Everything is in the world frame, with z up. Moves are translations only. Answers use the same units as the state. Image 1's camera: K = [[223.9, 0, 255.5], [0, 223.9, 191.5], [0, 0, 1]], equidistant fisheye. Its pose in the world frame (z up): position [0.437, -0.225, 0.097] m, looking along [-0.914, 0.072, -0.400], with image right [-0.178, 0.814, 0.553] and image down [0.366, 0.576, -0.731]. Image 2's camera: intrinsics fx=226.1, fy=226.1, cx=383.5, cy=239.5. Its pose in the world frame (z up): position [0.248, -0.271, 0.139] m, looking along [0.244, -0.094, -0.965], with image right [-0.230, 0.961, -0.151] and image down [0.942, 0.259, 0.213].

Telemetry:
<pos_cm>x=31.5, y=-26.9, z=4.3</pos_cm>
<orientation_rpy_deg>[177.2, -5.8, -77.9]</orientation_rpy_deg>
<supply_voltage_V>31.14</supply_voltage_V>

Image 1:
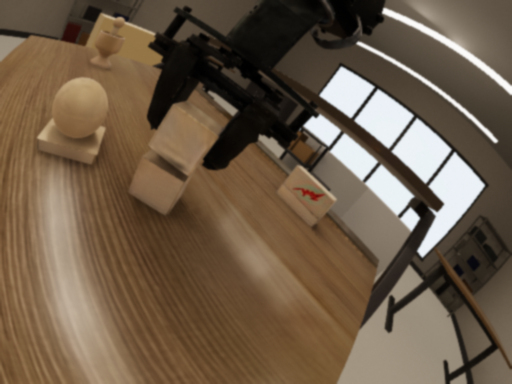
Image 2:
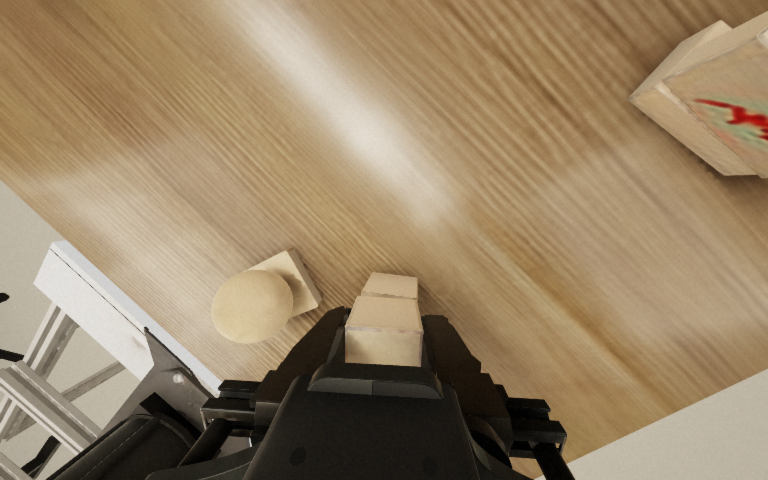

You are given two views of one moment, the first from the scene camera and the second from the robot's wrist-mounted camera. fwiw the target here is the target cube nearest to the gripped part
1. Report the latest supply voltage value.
31.14 V
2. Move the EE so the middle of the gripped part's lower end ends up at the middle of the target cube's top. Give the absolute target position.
x=31.5, y=-26.9, z=3.8
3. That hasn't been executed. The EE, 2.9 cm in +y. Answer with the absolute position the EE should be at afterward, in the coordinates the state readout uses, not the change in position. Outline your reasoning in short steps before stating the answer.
Now at x=31.5, y=-26.9, z=4.3
Move by x=0.0, y=2.9, z=0.0
x: 31.5 + 0.0 = 31.5
y: -26.9 + 2.9 = -24.0
z: 4.3 + 0.0 = 4.3
Final answer: x=31.5, y=-24.0, z=4.3
